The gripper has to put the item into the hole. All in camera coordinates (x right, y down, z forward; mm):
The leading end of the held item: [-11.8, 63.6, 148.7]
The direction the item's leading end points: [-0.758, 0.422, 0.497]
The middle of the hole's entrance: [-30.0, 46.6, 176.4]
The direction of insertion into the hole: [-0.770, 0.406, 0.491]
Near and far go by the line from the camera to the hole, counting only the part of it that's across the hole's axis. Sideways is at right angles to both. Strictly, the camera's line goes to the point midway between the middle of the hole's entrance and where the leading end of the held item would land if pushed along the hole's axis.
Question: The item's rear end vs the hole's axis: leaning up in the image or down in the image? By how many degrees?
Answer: Up, 1 degree

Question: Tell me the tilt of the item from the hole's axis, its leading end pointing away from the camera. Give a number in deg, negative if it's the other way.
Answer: 1

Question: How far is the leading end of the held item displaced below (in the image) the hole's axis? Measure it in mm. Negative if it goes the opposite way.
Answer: 28.5

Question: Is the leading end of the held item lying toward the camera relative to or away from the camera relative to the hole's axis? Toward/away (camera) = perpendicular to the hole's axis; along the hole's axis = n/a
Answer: Toward
